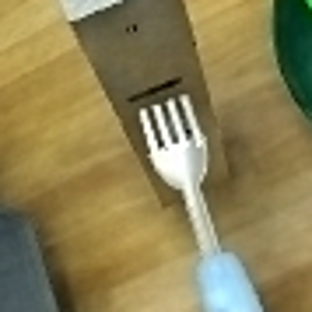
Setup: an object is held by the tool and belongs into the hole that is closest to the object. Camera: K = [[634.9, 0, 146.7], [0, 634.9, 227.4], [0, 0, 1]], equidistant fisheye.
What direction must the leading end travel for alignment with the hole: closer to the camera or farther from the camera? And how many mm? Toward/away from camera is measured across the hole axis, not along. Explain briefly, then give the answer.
Leading end at (162, 102), hole at (155, 90)
Gap along the axis ≈ 8.5 mm
Pushed straight in, it lands at (154, 83)
Its miss has a component of 5.9 px closer to the camera
Scale that way ≈ 1.75 px/mm
Offset = 5.9 / 1.75 = 3.4 mm
Answer: 3.4 mm farther
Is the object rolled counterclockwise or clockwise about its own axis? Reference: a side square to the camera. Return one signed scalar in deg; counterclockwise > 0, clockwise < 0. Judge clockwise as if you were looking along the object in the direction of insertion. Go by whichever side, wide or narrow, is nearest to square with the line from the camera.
+1
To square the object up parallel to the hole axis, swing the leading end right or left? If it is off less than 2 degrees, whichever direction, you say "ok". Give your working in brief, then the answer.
Leading end at (162, 102)
50 mm back along its center line: (207, 239)
If it were straight, that would be at (217, 230)
The difference has a component of 11.9 px left
At about 3.35 px/mm, that's 11.9 / 3.35 = 3.6 mm
Its back end leans asin(3.6 / 50) = 4° that way, so its leading end points right
Answer: Left
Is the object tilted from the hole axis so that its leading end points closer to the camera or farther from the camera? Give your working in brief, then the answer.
If it were straight, the object would be seen about 55° from end-on
It's seen about 60° from end-on
Its back end leans 60 - 55 = 5° farther from the camera, so its leading end points closer to the camera
Answer: Closer
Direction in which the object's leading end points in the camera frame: [-0.26, -0.90, 0.34]
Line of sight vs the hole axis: 53 degrees
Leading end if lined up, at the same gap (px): (163, 108)
